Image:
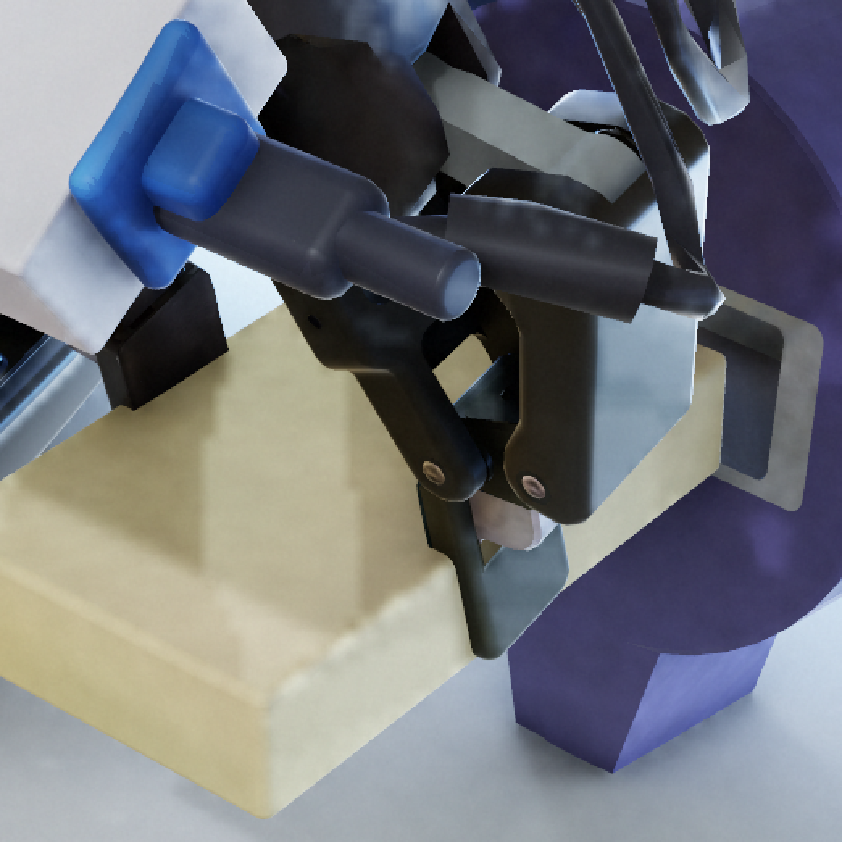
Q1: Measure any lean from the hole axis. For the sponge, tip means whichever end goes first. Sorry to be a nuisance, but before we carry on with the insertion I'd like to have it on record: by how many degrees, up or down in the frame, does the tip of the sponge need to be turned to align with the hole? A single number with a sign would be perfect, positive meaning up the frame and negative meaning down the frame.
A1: -8°
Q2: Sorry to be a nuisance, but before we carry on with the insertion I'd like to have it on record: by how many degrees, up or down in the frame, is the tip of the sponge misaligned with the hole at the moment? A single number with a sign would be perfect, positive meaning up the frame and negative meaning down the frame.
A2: +8°
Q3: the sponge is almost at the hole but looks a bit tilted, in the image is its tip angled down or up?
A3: its tip is angled up.
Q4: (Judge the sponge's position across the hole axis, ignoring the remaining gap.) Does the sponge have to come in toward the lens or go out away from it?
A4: in
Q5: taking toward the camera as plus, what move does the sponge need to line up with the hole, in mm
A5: +5.6 mm
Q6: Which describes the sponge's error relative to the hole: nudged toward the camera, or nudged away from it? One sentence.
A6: It's nudged away from the camera.
